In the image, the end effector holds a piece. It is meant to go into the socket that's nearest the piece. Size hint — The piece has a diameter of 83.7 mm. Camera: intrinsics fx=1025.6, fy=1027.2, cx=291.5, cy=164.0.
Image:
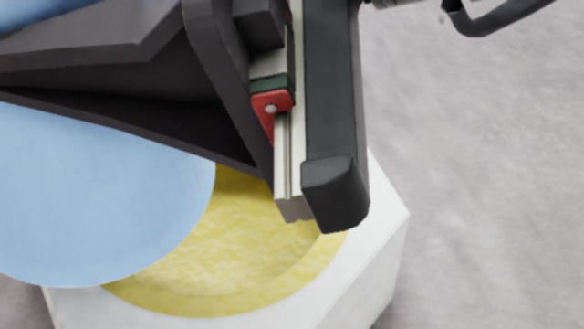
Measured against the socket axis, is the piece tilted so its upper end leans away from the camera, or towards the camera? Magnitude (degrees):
3° towards

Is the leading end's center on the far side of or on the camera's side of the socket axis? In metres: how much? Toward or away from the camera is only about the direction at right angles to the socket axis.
0.0110 m to the camera's side
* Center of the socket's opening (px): x=206, y=190
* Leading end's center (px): x=84, y=174
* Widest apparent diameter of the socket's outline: 248 px
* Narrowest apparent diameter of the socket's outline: 194 px
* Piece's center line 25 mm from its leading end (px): x=71, y=124
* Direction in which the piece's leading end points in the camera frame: [-0.01, 0.60, 0.80]
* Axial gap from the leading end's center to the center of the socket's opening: 0.0294 m
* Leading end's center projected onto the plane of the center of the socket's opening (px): x=94, y=228
